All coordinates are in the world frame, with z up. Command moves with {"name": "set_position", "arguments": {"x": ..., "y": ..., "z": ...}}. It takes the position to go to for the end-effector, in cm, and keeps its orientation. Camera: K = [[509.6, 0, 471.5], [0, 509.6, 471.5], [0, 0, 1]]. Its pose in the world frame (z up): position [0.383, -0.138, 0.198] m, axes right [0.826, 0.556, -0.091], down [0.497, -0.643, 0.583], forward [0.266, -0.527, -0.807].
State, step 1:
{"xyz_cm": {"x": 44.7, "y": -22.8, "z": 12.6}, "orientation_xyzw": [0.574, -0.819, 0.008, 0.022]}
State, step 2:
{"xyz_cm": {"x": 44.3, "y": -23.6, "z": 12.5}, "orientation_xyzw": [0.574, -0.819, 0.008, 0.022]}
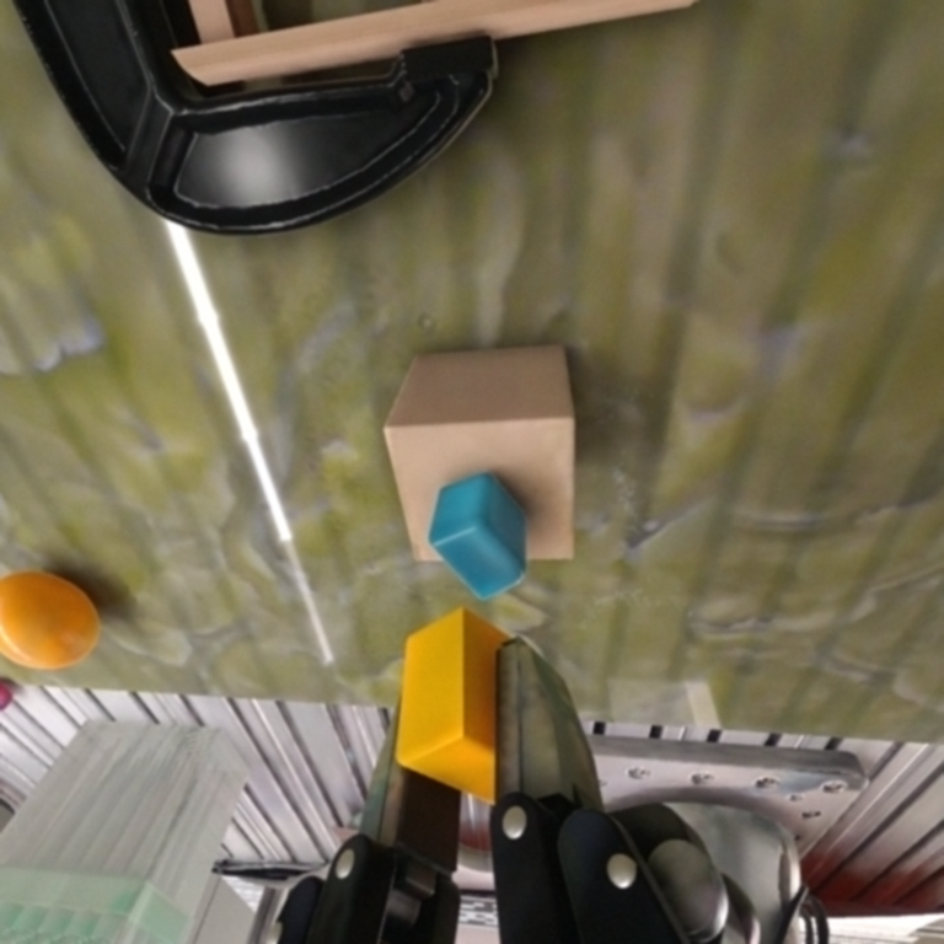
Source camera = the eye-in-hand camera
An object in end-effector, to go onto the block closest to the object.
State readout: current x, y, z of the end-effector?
{"x": 44.3, "y": -23.6, "z": 12.5}

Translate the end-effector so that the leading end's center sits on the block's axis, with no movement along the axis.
{"name": "set_position", "arguments": {"x": 44.1, "y": -23.6, "z": 12.5}}

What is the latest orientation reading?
[0.574, -0.819, 0.008, 0.022]
